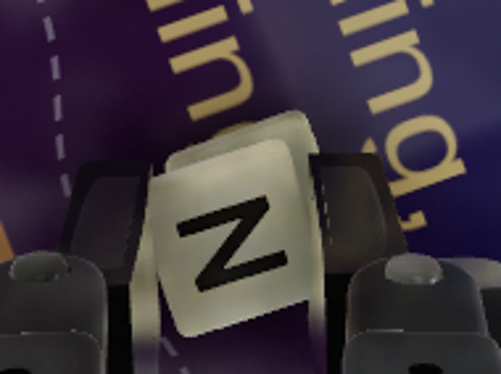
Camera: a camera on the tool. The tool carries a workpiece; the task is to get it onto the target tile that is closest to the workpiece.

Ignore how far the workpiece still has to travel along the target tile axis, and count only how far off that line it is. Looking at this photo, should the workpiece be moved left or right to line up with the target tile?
It should be moved right.
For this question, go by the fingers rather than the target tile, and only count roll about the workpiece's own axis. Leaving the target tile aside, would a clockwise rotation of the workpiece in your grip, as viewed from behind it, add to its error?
No
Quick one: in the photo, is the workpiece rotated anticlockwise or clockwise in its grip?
It's rotated anticlockwise in its grip.
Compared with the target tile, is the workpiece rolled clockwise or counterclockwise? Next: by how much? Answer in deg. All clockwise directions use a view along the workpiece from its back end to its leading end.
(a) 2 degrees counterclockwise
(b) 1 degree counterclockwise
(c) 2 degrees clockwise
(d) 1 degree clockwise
c
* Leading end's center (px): [232, 232]
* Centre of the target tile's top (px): [258, 209]
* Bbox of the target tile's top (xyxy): [159, 112, 356, 303]
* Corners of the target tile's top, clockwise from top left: [159, 166], [303, 112], [356, 251], [213, 303]
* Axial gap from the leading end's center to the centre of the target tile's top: 10.0 mm
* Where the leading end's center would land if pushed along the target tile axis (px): [232, 206]
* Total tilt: 1 degree
